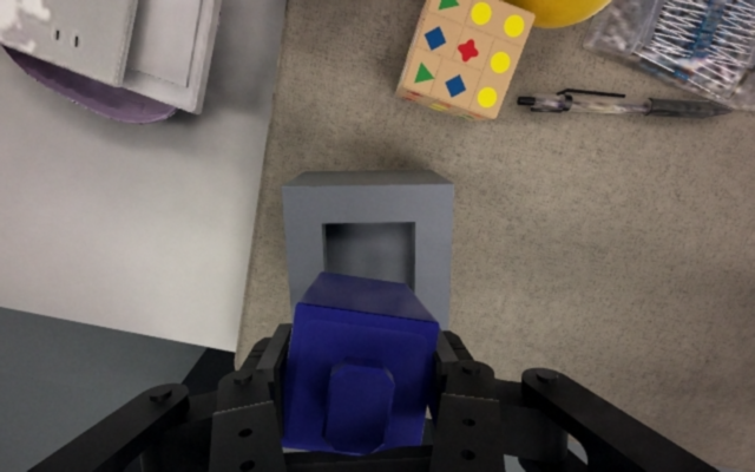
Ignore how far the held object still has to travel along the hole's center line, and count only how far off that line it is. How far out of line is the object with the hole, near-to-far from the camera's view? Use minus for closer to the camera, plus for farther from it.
+21.2 mm
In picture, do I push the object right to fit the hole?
Yes
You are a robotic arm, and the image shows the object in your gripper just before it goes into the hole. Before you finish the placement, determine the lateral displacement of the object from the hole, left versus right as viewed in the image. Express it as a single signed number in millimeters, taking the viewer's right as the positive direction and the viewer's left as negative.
-5.7 mm
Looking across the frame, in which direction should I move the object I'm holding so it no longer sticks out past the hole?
To the right.
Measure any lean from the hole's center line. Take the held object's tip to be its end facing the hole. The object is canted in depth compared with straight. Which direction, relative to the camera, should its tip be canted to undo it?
Toward the camera
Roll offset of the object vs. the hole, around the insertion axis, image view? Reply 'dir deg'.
cw 10
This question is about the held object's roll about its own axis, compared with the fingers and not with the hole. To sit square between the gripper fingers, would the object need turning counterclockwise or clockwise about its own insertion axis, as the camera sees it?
Counterclockwise
